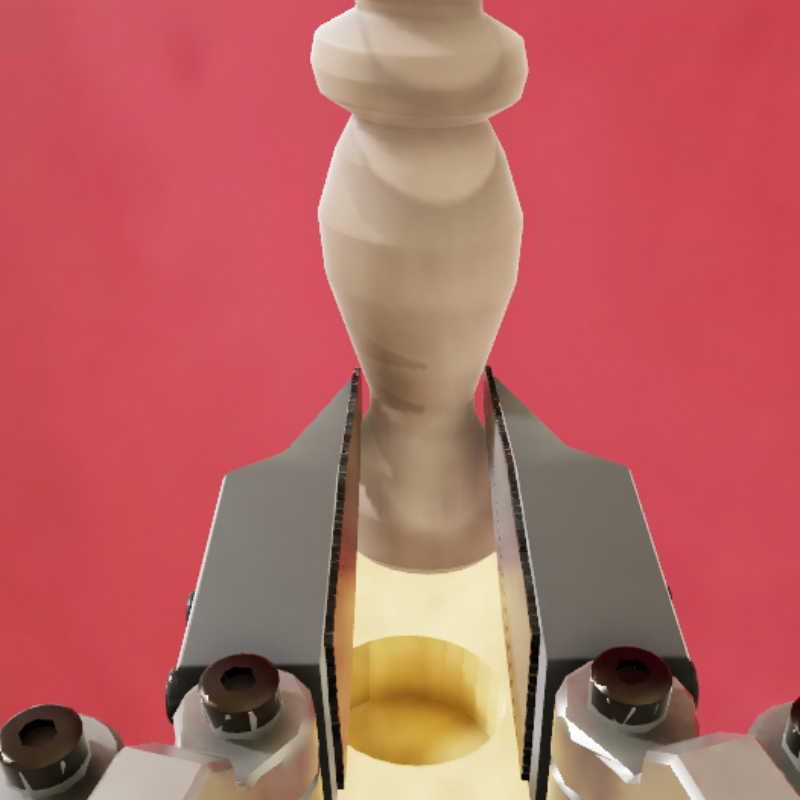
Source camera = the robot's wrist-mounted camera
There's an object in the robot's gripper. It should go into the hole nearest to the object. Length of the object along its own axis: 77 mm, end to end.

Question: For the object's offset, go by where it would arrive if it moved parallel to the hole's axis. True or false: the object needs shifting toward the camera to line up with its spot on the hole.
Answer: True

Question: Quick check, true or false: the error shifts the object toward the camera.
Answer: False

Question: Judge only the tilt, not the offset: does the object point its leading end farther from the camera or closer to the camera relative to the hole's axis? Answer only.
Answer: closer

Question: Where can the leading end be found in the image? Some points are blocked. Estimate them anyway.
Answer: (422, 531)

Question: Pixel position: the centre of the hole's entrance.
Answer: (412, 695)

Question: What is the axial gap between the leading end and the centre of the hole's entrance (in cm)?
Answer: 2.24 cm

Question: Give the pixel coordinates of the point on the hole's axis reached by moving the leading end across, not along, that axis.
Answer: (419, 577)

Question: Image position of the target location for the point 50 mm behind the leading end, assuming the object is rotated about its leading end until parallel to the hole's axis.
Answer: (441, 166)

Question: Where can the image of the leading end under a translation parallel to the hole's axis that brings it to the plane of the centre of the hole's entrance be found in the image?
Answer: (416, 648)

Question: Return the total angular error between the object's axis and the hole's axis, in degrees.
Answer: 2°
